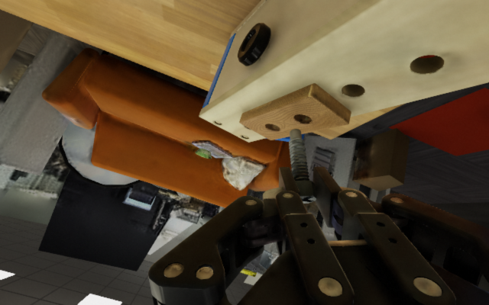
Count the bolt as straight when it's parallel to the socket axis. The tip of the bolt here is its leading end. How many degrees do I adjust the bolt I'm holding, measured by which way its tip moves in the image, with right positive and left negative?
18.1°

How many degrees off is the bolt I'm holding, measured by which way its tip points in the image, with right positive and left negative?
-18.1°

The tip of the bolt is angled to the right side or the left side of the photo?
It is angled to the left side.

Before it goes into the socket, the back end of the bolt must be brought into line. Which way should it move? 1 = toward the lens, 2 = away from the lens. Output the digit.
2

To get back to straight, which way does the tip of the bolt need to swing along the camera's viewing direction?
Toward the camera

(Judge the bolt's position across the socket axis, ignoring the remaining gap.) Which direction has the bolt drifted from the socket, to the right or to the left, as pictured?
It has drifted to the left.

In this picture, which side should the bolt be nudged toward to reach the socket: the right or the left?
It should be nudged toward the right.
